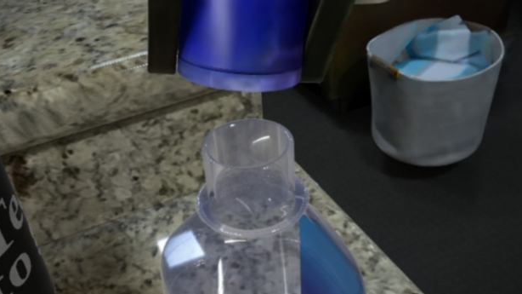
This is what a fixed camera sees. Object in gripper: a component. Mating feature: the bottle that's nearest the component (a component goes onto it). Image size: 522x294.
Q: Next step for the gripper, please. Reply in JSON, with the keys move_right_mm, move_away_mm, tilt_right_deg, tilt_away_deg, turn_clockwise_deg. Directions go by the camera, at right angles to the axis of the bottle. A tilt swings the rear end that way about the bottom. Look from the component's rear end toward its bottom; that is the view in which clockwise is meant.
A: {"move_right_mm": 0.6, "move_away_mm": -0.3, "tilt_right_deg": -10, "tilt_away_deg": -12, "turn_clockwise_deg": 0}
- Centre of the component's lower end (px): (238, 73)
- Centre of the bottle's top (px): (247, 143)
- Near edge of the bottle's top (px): (249, 171)
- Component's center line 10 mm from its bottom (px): (242, 33)
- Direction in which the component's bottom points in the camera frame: [-0.07, 0.90, 0.44]
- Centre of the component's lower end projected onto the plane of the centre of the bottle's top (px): (245, 143)
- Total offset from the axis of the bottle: 0.6 mm
